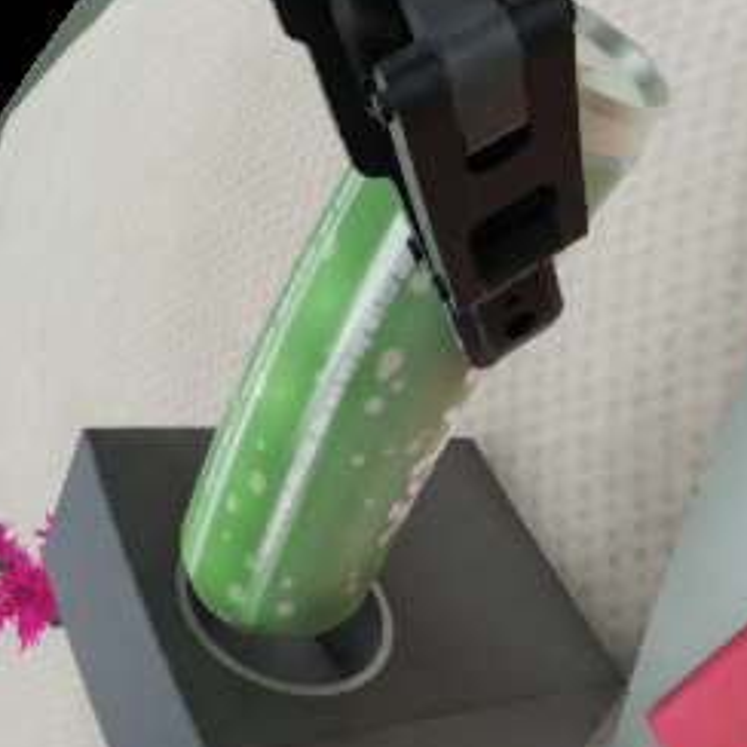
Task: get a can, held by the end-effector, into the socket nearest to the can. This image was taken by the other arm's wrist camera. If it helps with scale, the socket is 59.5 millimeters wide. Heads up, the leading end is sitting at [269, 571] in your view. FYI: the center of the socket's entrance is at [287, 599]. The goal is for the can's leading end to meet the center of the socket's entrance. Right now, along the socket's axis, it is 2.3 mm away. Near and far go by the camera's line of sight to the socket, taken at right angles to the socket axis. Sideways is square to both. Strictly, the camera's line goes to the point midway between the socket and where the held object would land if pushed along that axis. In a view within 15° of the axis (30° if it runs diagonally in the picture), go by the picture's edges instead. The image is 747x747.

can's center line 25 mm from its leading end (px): [302, 492]
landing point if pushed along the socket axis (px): [266, 579]
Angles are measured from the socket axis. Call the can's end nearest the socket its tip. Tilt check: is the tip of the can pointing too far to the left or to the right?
right
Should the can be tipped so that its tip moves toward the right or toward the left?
Its tip should move toward the left.
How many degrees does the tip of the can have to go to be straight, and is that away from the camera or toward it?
4°, toward the camera
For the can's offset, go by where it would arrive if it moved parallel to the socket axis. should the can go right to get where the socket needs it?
yes
